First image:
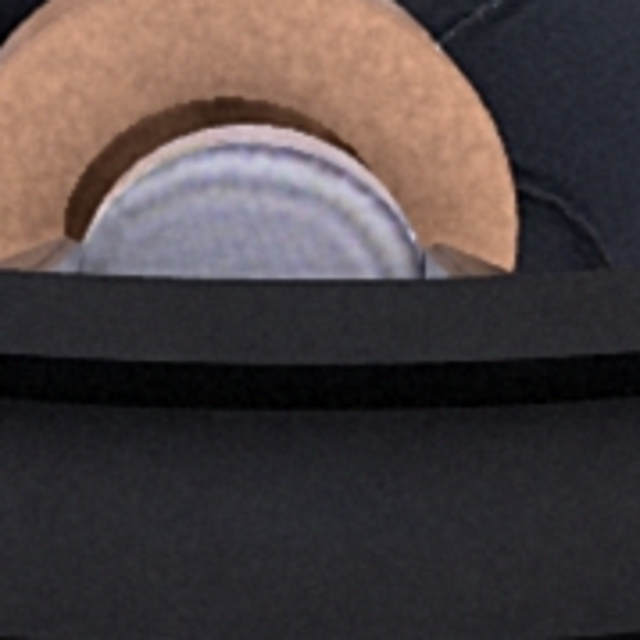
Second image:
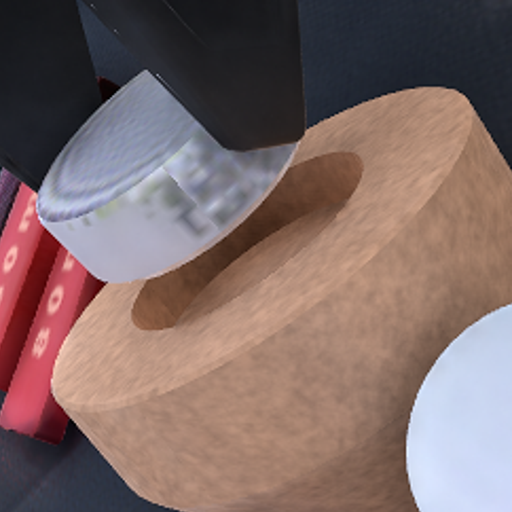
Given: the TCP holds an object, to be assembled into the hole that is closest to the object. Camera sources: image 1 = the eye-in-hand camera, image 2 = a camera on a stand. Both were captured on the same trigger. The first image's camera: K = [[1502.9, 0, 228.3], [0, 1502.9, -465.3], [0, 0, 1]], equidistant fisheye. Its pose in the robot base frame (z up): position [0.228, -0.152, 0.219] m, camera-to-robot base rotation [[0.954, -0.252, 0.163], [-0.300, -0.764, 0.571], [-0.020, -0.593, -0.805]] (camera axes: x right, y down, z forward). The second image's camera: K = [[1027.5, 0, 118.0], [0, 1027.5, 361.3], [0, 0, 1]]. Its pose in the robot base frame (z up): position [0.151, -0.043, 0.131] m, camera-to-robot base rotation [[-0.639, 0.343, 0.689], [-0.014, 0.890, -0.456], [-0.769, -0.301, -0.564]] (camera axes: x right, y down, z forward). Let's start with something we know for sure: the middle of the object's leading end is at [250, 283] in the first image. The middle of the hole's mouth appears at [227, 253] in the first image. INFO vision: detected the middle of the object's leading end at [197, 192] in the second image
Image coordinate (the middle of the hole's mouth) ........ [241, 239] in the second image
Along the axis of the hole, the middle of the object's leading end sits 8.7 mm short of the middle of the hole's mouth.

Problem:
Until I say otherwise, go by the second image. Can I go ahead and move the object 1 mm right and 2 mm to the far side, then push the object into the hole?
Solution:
Not yet. That move goes the wrong way. Tilt the object's tail end 3° right and 9° to the far side, pivoting on its leading end. Move the object 1 mm right and 2 mm to the near side. Then push it straight in.
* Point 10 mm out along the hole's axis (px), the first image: [233, 285]
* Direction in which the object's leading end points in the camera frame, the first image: [0.03, 0.24, 0.97]
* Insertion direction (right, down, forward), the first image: [-0.06, 0.10, 0.99]
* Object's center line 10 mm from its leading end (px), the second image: [153, 138]
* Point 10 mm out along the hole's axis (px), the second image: [200, 182]
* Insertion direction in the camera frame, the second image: [0.60, 0.74, 0.31]
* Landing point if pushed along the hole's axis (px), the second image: [233, 240]
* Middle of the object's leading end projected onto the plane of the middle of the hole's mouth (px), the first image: [245, 255]
